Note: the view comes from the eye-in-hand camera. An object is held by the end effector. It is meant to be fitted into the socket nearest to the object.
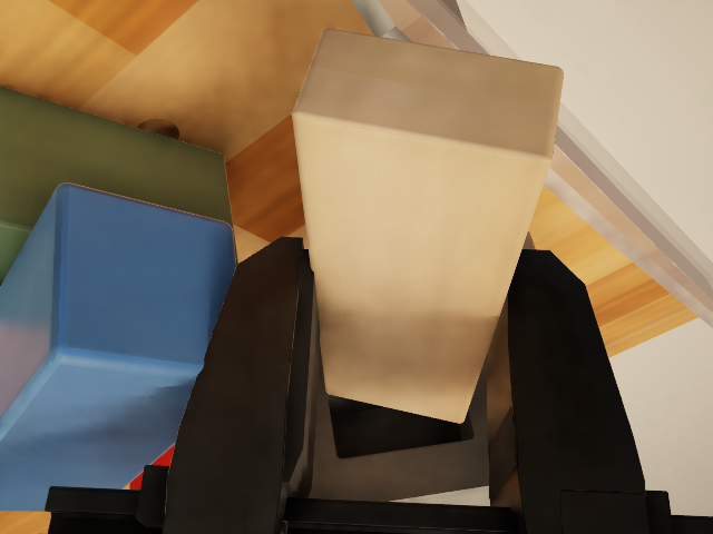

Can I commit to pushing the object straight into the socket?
Not yet. Tilt the object's back end 2 deg to the far side, pivoting on its leading end. Turn it 23 deg counterclockwise, as seen from its back end. Move the object 1.1 mm right and 3.9 mm to the near side. Then slide it straight in.
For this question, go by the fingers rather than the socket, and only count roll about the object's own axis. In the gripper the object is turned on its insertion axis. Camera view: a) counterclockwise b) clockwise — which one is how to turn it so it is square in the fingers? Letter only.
a
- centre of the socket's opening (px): (399, 414)
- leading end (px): (400, 378)
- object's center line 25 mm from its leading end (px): (406, 323)
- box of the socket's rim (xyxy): [326, 372, 475, 459]
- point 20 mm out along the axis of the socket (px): (406, 375)
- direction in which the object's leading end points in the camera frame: [0.00, 0.52, 0.86]
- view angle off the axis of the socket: 23 deg
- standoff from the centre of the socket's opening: 10.1 mm
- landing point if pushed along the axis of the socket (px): (397, 397)
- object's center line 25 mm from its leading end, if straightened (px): (409, 319)
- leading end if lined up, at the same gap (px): (403, 395)
